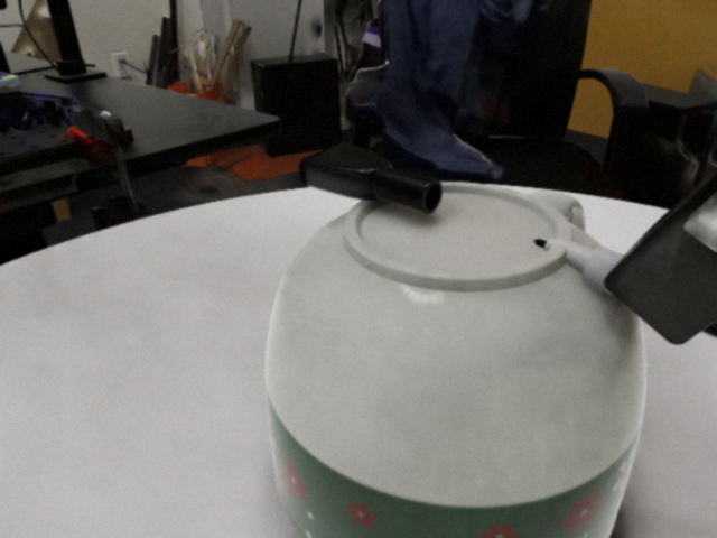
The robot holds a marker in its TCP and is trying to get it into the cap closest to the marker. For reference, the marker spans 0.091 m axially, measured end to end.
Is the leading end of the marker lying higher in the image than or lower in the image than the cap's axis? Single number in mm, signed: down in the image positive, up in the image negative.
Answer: +3.4

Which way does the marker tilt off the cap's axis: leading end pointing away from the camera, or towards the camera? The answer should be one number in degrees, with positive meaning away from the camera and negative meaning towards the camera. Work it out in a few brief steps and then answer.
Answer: If it were straight, the marker would be seen about 70° from end-on
It's seen about 73° from end-on
Its back end leans 73 - 70 = 3° away from the camera, so its leading end points towards the camera
Answer: -3

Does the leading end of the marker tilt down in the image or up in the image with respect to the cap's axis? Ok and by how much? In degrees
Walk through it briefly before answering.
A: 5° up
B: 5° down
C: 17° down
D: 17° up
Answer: Leading end at (533, 240)
10 mm back along its center line: (568, 254)
If it were straight, that would be at (569, 251)
The difference has a component of 3.5 px down in the image
At about 3.93 px/mm, that's 3.5 / 3.93 = 0.9 mm
Its back end leans asin(0.9 / 10) = 5° that way, so its leading end points up in the image
Answer: A

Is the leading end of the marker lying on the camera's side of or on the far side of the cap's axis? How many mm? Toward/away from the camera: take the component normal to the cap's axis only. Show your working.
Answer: Leading end at (533, 240), cap at (432, 197)
Gap along the axis ≈ 28.9 mm
Pushed straight in, it lands at (442, 212)
Its miss has a component of 13.9 px away from the camera
Scale that way ≈ 1.74 px/mm
Offset = 13.9 / 1.74 = 8.0 mm
Answer: Far side, 8.0 mm
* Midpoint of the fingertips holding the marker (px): (650, 296)
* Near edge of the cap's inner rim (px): (426, 195)
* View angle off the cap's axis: 59°
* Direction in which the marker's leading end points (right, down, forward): [-0.75, -0.40, 0.53]
